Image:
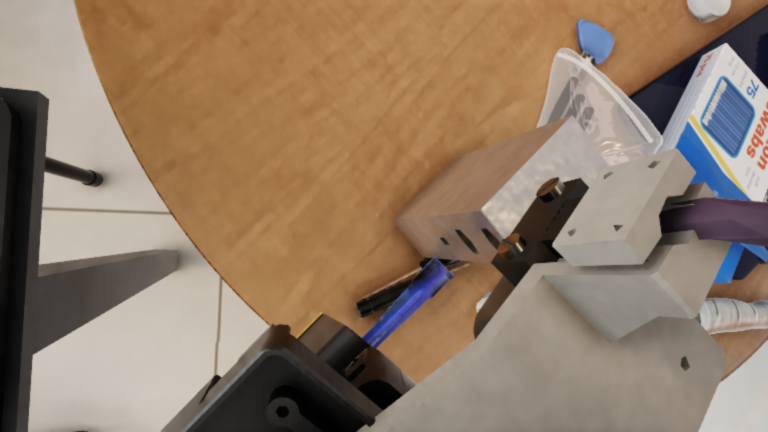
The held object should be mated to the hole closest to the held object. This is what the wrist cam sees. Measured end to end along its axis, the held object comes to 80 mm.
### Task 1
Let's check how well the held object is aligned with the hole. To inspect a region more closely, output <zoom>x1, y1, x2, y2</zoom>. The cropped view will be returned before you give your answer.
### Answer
<zoom>350, 180, 510, 340</zoom>
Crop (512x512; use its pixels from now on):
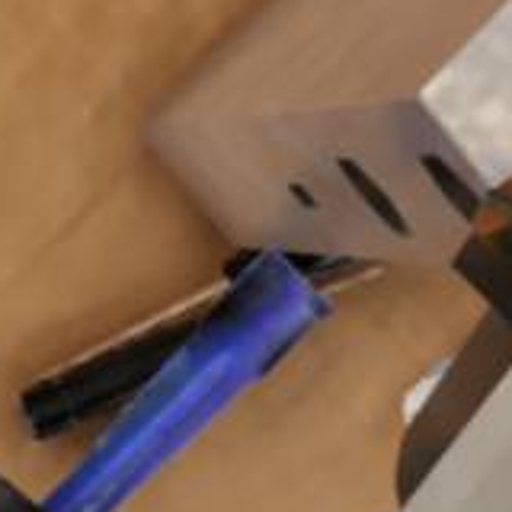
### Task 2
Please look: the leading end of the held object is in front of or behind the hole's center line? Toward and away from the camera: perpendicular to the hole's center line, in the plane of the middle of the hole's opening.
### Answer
behind
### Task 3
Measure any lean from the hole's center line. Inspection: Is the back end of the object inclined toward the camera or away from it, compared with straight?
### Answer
The back end is inclined 16.8° away from the camera.
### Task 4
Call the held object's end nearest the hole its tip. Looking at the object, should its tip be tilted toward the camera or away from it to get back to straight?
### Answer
away
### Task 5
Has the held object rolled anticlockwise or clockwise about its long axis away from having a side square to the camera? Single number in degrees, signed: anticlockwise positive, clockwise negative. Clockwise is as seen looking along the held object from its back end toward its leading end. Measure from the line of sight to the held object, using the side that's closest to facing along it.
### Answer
-19.4
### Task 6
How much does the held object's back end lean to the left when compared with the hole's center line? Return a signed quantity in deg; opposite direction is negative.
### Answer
0.5
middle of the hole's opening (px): (374, 197)
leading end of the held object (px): (302, 276)
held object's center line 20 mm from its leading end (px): (194, 387)
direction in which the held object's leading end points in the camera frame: [0.70, -0.72, -0.02]
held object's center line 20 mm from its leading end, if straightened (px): (196, 387)
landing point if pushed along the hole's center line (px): (373, 202)
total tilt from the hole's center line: 16.8°
